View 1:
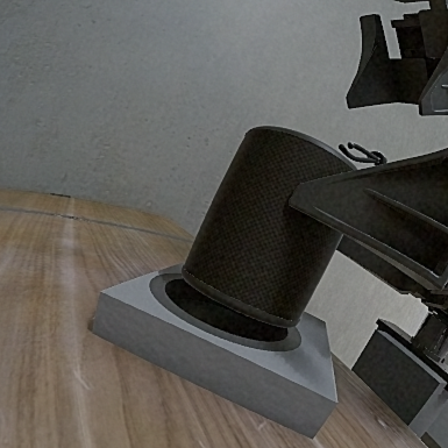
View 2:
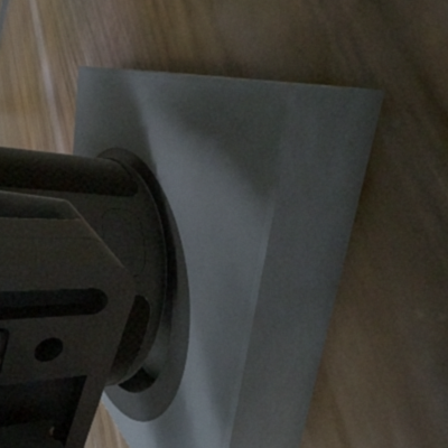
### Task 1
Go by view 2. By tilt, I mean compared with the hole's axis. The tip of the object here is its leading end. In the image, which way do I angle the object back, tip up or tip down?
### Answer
Tip up
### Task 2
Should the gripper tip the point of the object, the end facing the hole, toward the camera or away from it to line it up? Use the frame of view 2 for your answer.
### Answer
Toward the camera
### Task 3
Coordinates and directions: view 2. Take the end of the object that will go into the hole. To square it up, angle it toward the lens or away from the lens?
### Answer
Toward the lens
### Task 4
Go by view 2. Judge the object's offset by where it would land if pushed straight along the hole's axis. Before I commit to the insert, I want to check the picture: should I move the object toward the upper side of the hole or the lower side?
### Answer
Move it toward the lower side in the picture.
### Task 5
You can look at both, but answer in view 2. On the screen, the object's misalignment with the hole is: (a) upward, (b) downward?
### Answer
(a) upward
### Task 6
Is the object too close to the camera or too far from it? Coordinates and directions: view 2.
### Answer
Too close
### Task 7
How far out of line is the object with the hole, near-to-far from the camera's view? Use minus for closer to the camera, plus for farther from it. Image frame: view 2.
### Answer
-6 mm
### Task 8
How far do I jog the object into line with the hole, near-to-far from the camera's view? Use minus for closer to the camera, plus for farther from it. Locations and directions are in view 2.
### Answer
+6 mm
